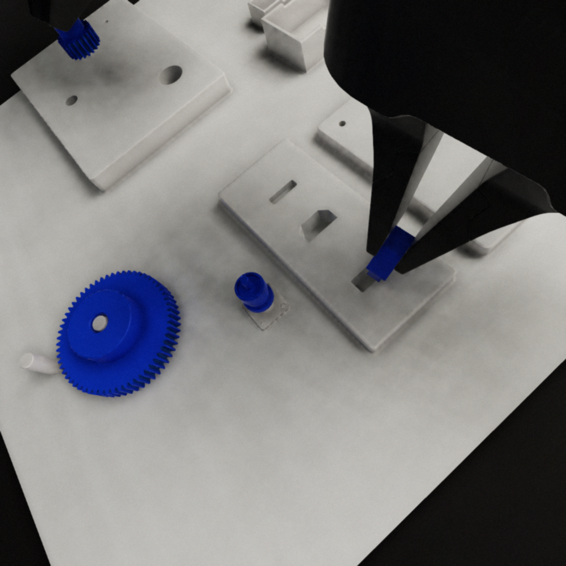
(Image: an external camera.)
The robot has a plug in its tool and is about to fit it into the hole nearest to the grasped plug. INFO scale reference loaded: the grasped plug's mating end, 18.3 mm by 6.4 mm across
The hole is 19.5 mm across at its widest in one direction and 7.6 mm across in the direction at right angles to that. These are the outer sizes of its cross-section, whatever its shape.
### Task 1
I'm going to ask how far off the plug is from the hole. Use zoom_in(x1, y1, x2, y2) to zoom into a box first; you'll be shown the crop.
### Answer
zoom_in(310, 180, 440, 310)
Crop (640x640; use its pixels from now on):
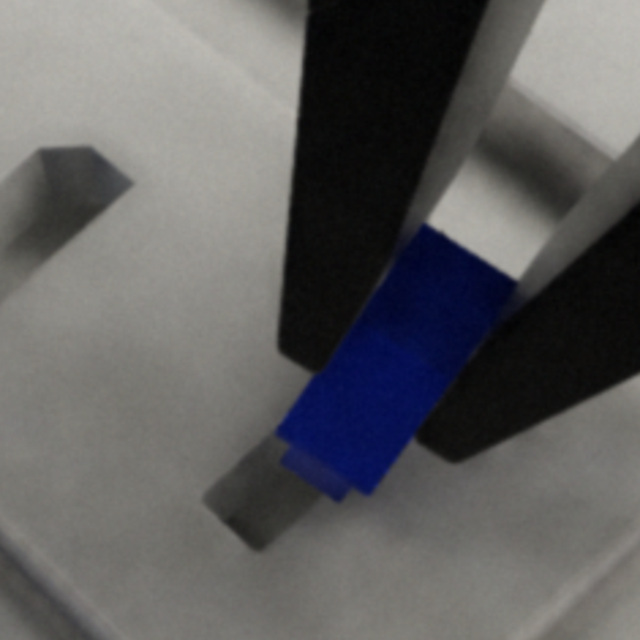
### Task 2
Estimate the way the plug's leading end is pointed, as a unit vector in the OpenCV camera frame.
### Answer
[0.05, 0.25, 0.97]
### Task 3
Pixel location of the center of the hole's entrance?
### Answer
(305, 454)
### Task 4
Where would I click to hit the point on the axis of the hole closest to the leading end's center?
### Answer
(305, 447)
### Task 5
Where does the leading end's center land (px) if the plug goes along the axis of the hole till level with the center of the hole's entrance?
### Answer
(365, 411)
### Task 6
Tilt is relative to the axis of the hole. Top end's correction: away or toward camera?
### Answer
away
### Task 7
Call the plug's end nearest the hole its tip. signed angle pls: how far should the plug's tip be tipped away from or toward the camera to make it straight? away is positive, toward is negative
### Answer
-7.5°
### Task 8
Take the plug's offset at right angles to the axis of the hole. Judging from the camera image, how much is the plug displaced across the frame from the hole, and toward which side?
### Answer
5.3 mm toward the right
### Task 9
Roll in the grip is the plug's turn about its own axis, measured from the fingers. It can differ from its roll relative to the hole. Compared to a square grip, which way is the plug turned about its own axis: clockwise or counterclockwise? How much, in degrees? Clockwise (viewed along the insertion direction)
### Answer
1.2° clockwise
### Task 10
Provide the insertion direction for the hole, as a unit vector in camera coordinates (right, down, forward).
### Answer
[0.22, 0.38, 0.90]
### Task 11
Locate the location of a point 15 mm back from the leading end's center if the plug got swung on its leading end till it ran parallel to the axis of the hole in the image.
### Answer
(368, 326)
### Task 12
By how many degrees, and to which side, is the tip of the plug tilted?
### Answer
10.9° to the left
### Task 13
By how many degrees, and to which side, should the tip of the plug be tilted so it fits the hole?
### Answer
10.9° to the right
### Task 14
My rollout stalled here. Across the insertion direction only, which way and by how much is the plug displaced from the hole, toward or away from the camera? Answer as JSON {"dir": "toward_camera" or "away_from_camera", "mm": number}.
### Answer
{"dir": "away_from_camera", "mm": 4.2}
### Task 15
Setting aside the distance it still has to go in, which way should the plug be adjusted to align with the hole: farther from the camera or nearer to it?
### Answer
Nearer
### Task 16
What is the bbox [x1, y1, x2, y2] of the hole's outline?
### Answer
[196, 358, 415, 553]
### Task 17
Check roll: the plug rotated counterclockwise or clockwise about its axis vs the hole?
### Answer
counterclockwise
